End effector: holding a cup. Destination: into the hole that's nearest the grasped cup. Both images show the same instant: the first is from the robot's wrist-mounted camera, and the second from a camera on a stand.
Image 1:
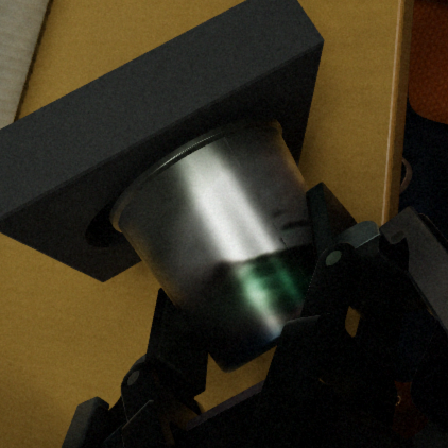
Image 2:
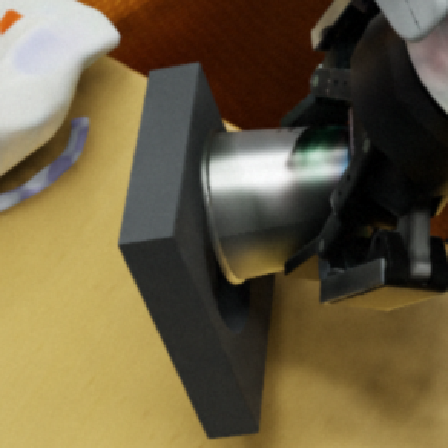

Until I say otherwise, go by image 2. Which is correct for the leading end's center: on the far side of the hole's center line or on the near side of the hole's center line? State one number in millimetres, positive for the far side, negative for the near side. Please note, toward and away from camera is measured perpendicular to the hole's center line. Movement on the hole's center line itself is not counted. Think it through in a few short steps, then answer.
Image 2: leading end at x=224, y=207, hole at x=226, y=255
Image 1: leading end at x=197, y=176, hole at x=169, y=199
Let g be the gap along the axis, d the offset away from image 2's camera, and s the offset downward in image 2
s ≈ -20.9 mm
In image 2 it looks 2.2 mm out along the axis: 0.96 g + 0.27 d = 2.2
In image 1 it looks 12.5 mm across the axis (right is positive): 0.73 d - 0.68 s = 12.5
Solving: g = 3.0 mm, d = -2.3 mm
Final answer: -2.3

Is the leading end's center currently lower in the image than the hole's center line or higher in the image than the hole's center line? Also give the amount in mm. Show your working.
Leading end at x=224, y=207, hole at x=226, y=255
Gap along the axis ≈ 3.0 mm
Pushed straight in, it lands at x=218, y=208
Its miss has a component of 48.0 px toward the top of the picture
Scale that way ≈ 2.3 px/mm
Offset = 48.0 / 2.3 = 20.9 mm
Final answer: Higher, 20.9 mm

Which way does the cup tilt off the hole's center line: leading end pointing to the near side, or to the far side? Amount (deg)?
Near side, 1°
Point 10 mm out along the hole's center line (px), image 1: x=182, y=221
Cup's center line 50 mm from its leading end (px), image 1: x=272, y=297
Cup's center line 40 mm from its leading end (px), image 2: x=313, y=193
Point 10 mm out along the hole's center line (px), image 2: x=248, y=251
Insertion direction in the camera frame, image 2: [-0.96, 0.15, 0.22]
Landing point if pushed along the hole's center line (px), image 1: x=193, y=169
